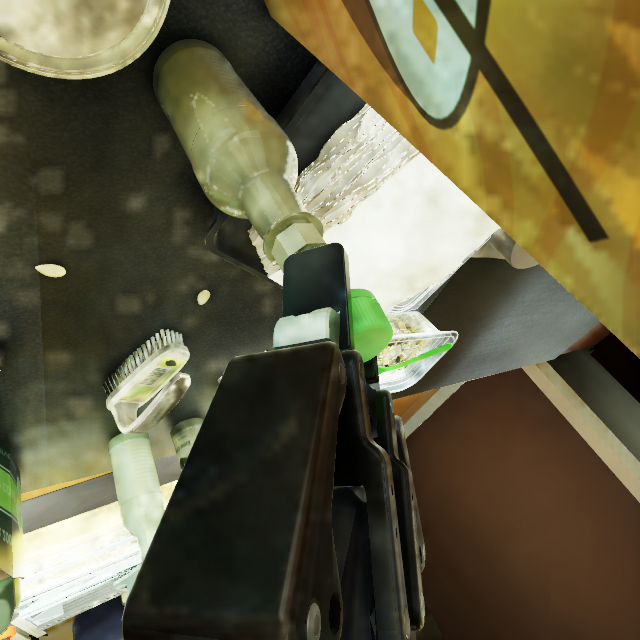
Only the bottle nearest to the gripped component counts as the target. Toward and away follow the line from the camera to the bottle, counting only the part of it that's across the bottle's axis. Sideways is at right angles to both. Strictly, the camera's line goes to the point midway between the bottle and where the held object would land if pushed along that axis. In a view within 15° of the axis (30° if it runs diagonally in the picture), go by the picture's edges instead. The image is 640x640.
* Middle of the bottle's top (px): [308, 263]
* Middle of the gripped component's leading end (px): [341, 312]
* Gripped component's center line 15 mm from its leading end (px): [358, 347]
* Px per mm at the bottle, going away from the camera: 1.7
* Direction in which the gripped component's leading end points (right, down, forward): [-0.35, -0.78, 0.51]
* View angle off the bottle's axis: 50.8°
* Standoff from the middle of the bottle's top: 25.8 mm
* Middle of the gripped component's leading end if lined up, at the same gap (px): [339, 312]
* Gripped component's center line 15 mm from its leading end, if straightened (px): [362, 345]
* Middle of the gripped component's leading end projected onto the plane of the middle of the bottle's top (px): [310, 264]
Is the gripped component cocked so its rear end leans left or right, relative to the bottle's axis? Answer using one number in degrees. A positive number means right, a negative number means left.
-5.7
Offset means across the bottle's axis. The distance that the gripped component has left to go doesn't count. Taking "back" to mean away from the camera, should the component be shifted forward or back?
forward
